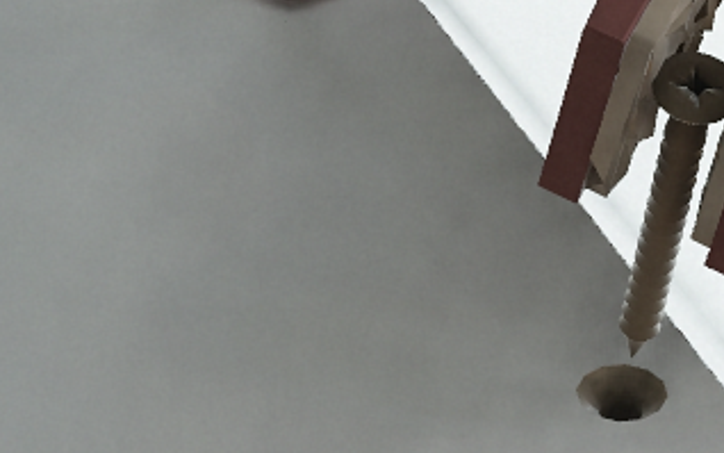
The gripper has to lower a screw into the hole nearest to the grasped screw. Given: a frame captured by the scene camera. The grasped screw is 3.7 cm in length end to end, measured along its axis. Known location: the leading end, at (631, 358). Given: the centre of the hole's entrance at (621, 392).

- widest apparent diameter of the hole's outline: 77 px
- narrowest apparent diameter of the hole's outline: 48 px
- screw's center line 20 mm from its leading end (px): (666, 213)
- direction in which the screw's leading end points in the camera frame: [-0.16, 0.64, 0.75]
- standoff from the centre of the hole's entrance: 2 mm
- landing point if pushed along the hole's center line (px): (630, 376)
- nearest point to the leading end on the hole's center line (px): (622, 374)
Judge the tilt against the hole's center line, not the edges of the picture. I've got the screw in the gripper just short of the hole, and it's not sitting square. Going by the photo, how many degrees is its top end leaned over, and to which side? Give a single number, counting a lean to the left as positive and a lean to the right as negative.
-7°
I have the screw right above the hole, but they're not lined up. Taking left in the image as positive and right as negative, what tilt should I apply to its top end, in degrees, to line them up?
7°
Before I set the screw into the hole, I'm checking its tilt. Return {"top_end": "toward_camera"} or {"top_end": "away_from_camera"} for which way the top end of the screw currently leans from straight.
{"top_end": "toward_camera"}
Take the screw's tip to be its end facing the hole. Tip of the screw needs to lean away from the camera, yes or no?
No
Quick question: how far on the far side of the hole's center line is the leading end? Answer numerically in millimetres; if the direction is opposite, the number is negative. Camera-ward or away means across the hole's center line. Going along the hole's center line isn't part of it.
2
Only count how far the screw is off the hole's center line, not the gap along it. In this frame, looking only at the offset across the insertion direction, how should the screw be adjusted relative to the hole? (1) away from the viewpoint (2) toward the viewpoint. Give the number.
2
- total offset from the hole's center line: 2 mm
